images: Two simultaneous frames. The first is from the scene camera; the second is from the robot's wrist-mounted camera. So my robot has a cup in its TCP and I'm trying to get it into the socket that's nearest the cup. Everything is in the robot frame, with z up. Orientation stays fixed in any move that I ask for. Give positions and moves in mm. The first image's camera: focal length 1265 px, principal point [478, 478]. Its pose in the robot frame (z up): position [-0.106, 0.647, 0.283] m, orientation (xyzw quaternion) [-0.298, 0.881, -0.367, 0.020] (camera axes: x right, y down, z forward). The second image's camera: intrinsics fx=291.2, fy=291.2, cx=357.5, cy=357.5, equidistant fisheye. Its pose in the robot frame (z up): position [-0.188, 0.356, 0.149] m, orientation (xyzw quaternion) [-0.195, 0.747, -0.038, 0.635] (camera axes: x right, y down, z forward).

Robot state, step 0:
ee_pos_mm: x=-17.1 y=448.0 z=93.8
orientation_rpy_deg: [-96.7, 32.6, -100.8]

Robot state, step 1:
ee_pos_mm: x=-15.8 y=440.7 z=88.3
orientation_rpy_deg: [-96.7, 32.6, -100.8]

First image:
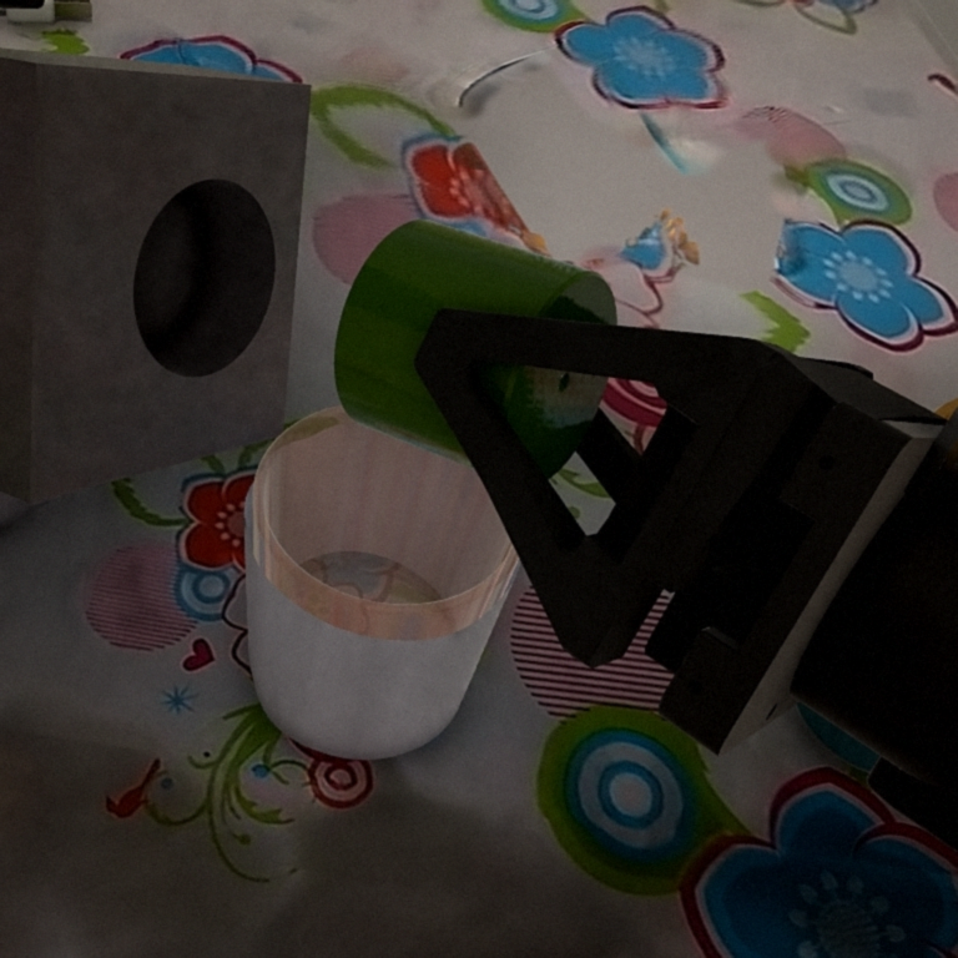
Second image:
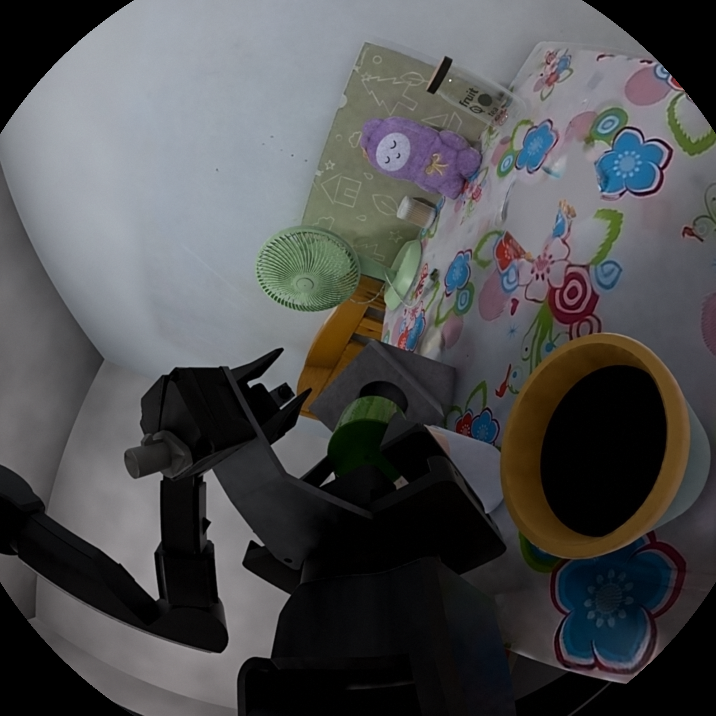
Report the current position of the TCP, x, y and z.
x=-15.8 y=440.7 z=88.3
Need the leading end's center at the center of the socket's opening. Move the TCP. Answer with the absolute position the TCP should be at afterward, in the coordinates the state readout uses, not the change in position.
x=42.2 y=443.0 z=68.7
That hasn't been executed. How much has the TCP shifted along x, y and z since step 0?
x=1.3 y=-7.3 z=-5.5
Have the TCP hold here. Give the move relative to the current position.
x=0.0 y=0.0 z=0.0
